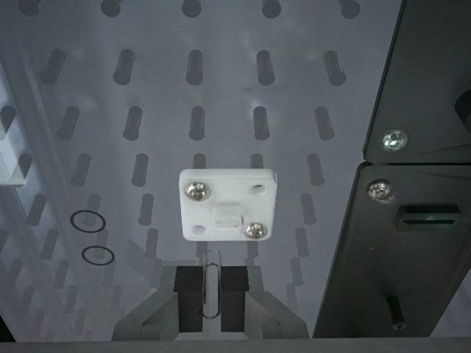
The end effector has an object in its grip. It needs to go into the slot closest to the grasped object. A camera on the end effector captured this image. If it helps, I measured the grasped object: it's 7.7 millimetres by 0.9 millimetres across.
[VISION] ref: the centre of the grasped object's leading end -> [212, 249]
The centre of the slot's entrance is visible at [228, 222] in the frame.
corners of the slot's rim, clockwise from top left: [216, 220], [240, 220], [240, 224], [217, 224]
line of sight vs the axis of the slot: 49°
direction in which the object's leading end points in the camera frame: [-0.04, -0.56, 0.82]
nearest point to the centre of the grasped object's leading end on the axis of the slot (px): [229, 246]
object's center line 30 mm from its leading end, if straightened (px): [211, 316]
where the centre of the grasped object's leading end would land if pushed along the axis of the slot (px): [212, 225]
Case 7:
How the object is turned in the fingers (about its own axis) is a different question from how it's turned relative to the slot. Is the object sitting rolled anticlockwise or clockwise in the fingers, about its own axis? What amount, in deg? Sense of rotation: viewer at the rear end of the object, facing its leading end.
anticlockwise, 1°
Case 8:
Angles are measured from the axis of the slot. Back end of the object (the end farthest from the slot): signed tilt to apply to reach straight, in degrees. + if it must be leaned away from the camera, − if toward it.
9°
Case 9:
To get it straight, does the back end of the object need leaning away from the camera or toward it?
Away from the camera
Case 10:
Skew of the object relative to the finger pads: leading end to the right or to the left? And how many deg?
0°
